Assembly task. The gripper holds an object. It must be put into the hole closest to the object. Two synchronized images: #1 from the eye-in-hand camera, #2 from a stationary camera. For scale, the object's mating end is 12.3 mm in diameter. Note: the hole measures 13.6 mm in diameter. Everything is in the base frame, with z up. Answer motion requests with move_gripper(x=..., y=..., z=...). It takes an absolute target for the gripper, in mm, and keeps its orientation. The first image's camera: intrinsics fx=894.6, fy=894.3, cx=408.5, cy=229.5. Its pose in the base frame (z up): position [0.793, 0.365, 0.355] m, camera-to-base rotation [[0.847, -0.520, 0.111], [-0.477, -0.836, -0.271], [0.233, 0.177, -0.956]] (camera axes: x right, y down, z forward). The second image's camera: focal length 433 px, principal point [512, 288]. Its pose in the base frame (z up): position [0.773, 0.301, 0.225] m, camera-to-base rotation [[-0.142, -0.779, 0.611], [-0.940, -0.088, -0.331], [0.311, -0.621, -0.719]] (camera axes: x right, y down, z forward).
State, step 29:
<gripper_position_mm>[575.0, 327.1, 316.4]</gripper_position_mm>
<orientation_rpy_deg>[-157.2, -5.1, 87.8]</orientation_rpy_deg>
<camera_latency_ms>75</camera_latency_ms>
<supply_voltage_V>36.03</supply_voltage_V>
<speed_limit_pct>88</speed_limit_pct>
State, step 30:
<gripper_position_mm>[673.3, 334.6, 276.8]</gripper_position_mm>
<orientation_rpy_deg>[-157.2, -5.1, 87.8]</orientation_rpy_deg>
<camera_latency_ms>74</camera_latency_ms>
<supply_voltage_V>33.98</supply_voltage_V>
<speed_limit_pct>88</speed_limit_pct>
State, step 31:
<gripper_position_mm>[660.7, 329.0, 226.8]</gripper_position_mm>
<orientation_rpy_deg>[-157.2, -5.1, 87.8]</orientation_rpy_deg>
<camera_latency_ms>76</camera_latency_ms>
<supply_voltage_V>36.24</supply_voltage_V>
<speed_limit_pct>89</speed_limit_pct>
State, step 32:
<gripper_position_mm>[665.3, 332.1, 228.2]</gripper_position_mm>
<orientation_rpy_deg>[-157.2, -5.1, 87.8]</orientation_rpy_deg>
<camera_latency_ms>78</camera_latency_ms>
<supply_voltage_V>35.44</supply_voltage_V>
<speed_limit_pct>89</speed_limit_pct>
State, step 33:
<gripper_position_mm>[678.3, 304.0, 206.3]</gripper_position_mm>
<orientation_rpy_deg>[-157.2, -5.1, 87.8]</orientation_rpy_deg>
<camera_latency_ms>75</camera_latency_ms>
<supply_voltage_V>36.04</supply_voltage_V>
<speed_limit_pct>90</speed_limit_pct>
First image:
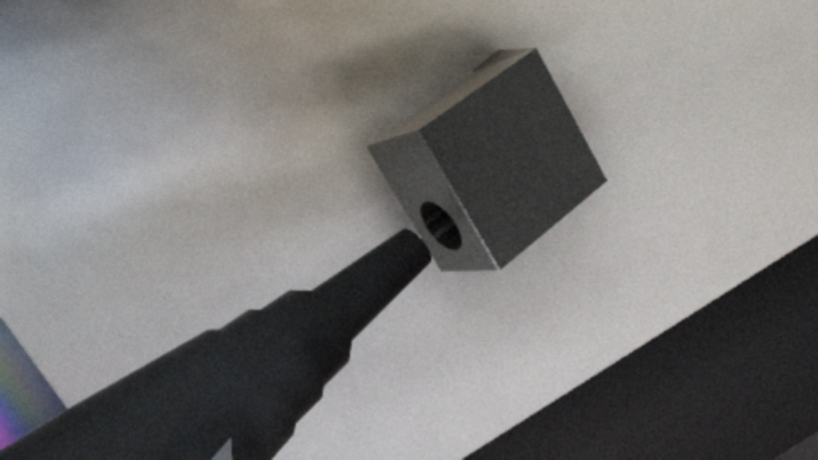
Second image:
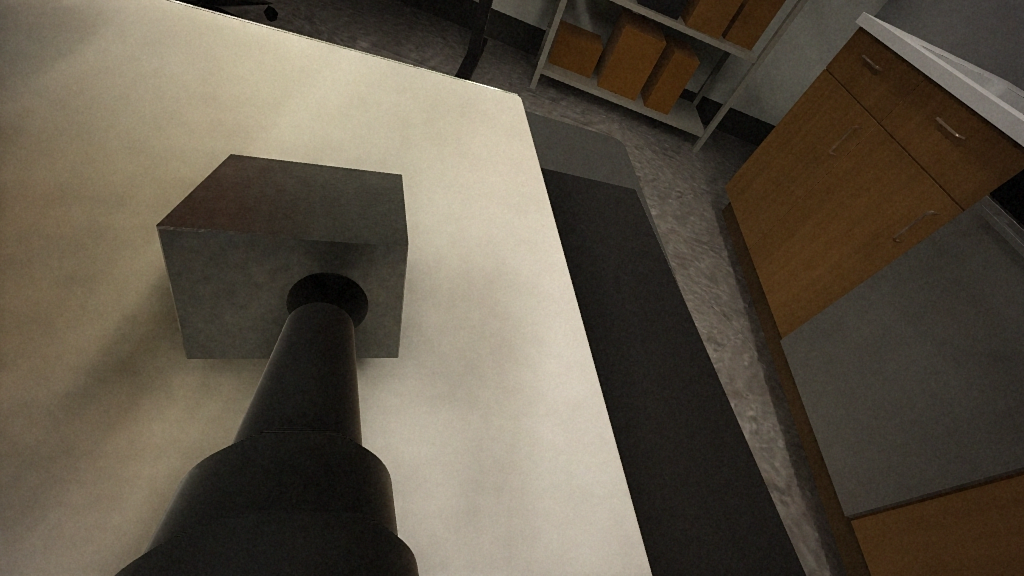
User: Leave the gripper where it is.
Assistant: move_gripper(x=678.3, y=304.0, z=206.3)
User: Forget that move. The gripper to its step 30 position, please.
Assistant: move_gripper(x=673.3, y=334.6, z=276.8)
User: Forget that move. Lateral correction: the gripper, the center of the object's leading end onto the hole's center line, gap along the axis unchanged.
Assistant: move_gripper(x=677.7, y=303.6, z=204.6)
